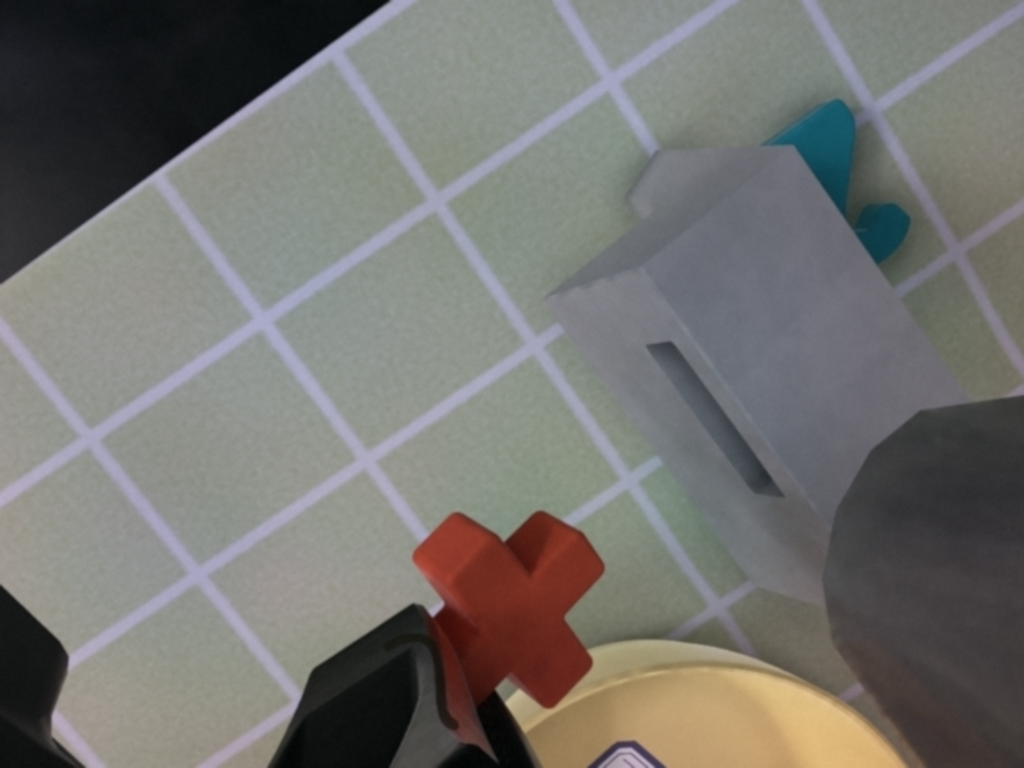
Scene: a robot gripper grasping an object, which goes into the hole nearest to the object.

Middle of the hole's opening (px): [714, 420]
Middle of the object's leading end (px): [574, 536]
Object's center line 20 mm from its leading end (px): [486, 628]
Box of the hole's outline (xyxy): [643, 340, 787, 498]
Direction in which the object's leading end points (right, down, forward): [0.69, -0.67, 0.26]
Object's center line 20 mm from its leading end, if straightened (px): [477, 618]
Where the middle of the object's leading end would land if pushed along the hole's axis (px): [712, 419]
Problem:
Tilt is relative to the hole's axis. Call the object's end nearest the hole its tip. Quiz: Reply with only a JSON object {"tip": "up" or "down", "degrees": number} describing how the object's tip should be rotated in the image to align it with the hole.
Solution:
{"tip": "down", "degrees": 5.6}
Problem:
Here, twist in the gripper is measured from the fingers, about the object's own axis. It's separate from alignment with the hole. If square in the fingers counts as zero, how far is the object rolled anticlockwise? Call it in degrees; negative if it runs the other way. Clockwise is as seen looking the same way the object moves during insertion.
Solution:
-7.9
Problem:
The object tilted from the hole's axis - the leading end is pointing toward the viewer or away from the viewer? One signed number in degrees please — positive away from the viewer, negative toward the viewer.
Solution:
2.8
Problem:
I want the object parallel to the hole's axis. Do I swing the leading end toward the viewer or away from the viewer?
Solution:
Toward
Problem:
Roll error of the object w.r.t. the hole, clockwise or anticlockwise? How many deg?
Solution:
Clockwise, 21.6°
